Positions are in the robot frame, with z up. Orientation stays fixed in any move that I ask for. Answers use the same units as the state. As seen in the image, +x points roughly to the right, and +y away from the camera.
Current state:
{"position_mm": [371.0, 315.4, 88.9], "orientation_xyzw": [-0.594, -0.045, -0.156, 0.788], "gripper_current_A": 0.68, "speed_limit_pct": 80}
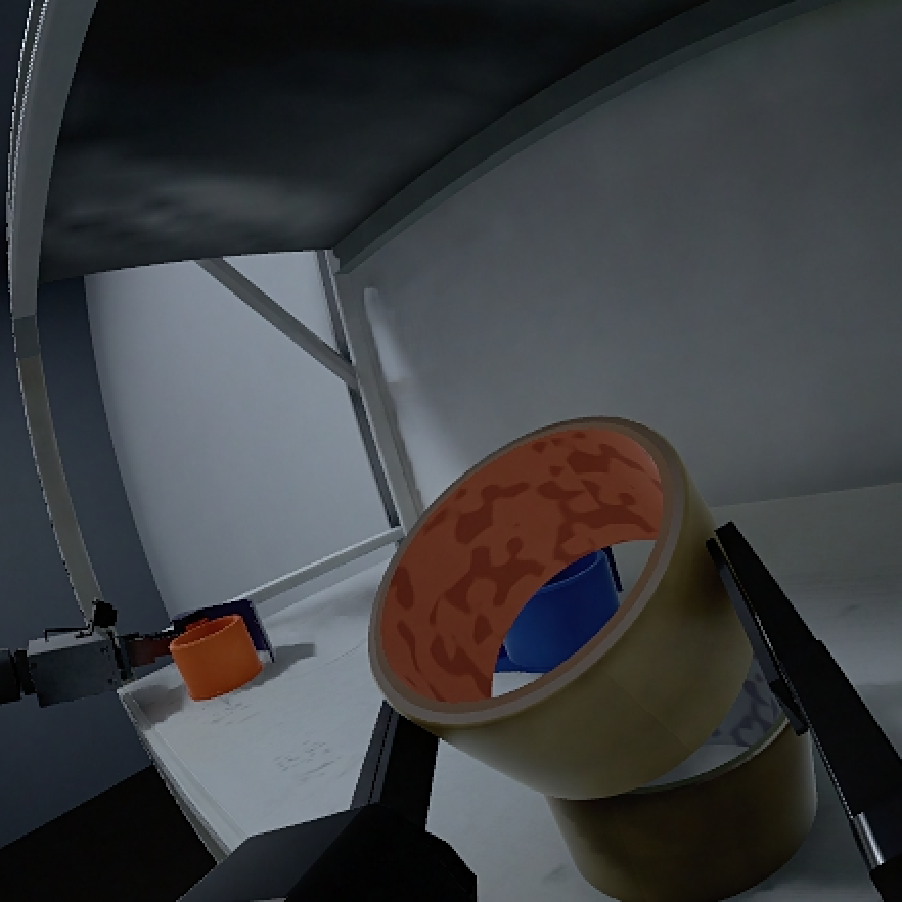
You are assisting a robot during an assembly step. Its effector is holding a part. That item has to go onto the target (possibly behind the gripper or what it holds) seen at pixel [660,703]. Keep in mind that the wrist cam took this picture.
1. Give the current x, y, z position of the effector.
[371.0, 315.4, 88.9]
